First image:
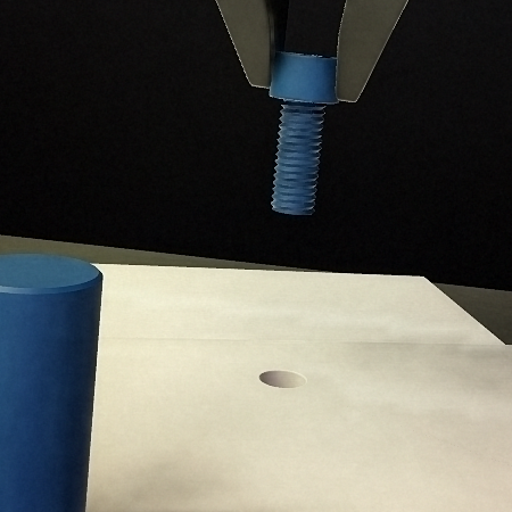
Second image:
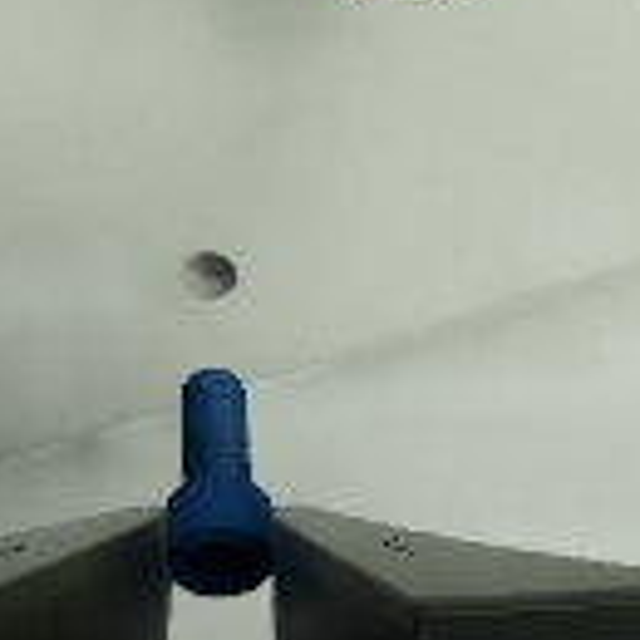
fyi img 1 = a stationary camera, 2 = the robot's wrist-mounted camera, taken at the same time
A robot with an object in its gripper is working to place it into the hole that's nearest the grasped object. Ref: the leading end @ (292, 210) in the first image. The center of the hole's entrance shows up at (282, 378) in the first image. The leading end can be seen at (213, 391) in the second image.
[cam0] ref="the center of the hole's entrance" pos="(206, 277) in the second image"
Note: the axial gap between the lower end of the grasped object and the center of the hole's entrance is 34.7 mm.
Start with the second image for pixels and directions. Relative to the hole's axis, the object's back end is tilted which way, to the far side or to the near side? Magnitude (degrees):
1 degree to the far side

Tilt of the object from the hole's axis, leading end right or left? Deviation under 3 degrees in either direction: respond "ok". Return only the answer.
ok

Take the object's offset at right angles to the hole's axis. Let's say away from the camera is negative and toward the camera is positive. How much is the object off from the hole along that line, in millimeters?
+7.9 mm
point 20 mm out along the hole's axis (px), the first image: (292, 278)
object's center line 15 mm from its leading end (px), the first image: (301, 128)
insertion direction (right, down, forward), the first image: [-0.10, 0.99, 0.10]
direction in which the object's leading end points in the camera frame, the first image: [-0.11, 0.99, 0.10]
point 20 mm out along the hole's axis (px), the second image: (210, 363)
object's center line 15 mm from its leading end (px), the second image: (216, 477)
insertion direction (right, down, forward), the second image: [-0.08, -0.58, 0.81]
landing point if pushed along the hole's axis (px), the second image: (206, 234)
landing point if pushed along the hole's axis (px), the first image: (274, 393)
